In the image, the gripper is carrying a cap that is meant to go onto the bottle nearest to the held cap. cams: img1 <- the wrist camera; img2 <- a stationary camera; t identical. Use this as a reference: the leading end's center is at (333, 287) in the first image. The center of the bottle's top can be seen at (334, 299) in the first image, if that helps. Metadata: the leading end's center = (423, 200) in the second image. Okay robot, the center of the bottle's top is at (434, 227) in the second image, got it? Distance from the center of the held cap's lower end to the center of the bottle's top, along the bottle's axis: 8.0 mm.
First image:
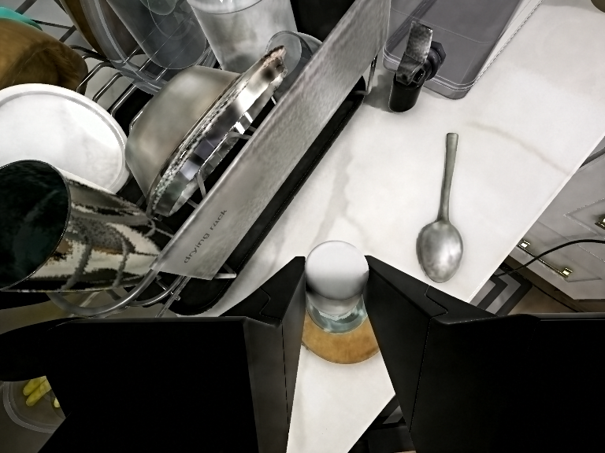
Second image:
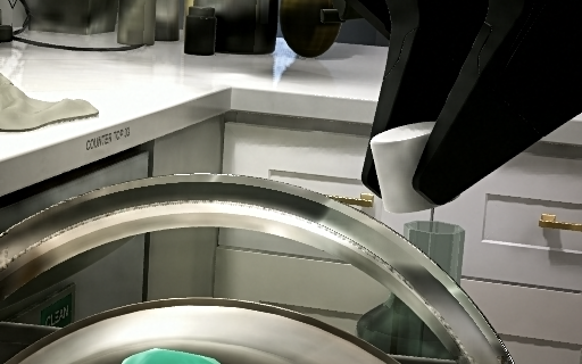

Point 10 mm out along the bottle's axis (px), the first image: (332, 298)
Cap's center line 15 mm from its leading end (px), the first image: (335, 273)
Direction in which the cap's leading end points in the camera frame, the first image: [0.05, 0.53, 0.85]
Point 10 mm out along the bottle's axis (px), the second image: (437, 193)
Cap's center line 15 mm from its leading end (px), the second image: (412, 151)
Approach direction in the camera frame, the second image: [-0.06, 0.98, 0.19]
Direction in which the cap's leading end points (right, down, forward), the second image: [0.23, 0.95, 0.21]
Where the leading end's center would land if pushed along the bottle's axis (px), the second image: (420, 227)
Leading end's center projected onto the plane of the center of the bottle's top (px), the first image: (334, 288)
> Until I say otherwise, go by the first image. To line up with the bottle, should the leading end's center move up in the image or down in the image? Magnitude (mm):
4.6 mm down
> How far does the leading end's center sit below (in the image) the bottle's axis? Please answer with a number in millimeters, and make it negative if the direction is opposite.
-4.6
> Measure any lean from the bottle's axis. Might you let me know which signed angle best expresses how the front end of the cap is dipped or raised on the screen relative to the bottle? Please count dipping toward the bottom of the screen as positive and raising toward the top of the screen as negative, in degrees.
+16°
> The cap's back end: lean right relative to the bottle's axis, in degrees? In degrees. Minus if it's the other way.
7
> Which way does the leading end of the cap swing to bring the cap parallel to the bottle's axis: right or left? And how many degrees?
7° right
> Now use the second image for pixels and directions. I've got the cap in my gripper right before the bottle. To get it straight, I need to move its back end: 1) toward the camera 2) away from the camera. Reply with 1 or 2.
2
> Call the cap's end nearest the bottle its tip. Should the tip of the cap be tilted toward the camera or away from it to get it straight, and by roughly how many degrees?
Toward the camera, 4°
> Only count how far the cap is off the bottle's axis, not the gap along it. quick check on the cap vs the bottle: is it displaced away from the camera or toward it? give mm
toward the camera, 2.4 mm
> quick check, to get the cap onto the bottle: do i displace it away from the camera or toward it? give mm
away from the camera, 2.4 mm
